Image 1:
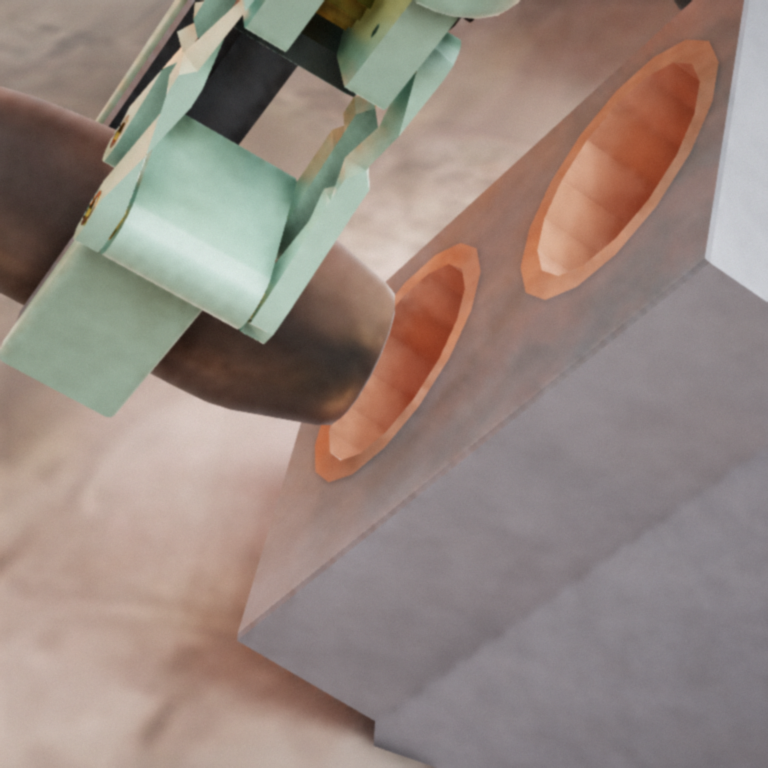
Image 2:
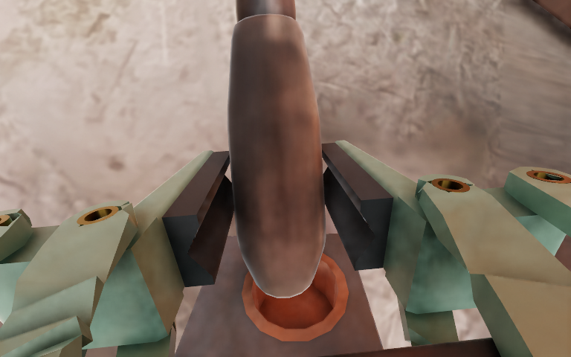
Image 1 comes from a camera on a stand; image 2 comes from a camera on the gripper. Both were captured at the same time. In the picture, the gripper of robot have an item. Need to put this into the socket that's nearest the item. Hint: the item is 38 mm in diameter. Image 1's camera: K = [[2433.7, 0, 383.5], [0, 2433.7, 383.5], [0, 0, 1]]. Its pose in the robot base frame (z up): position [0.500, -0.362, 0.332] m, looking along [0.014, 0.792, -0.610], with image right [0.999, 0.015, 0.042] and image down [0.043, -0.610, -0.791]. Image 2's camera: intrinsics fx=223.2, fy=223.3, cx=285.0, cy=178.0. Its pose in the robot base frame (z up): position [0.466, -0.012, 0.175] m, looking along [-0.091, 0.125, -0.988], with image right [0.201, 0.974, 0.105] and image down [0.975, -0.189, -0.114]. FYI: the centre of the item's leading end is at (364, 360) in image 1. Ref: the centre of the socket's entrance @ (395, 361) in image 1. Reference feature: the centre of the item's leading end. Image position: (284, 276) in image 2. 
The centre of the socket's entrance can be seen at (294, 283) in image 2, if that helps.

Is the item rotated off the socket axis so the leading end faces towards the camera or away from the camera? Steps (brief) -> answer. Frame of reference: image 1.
If it were straight, the item would be seen about 73° from end-on
It's seen about 79° from end-on
Its rear end leans 79 - 73 = 6° away from the camera, so its leading end points towards the camera
So: Towards
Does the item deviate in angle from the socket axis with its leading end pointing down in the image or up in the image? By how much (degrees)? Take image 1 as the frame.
Up, 7 degrees
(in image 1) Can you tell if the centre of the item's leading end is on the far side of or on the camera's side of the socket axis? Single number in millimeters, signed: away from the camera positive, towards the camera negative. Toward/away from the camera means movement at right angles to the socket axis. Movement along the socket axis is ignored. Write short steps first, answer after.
Image 1: leading end at (364, 360), socket at (395, 361)
Image 2: leading end at (284, 276), socket at (294, 283)
Let g be the gap along the axis, d the offset away from image 1's camera, and s the offset downward in image 1
s ≈ 2.9 mm
In image 1 it looks 4.8 mm out along the axis: 0.95 g + 0.3 d = 4.8
In image 2 it looks -4.5 mm across the axis (right is positive): 0.74 d - 0.67 s = -4.5
Solving: g = 6.1 mm, d = -3.5 mm
So: -3.5
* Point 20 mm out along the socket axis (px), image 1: (307, 304)
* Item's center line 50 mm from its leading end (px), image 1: (117, 240)
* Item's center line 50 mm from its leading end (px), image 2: (277, 177)
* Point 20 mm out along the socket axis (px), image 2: (293, 254)
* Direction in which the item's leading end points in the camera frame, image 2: [0.06, 0.94, 0.33]
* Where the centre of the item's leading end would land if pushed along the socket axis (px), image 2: (285, 284)
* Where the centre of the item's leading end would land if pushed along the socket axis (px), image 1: (391, 377)
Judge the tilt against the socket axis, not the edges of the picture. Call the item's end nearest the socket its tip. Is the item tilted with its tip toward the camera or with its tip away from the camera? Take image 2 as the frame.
It's tilted 9° with its tip toward the camera.
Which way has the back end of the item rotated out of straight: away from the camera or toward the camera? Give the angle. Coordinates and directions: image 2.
Away from the camera, 9°
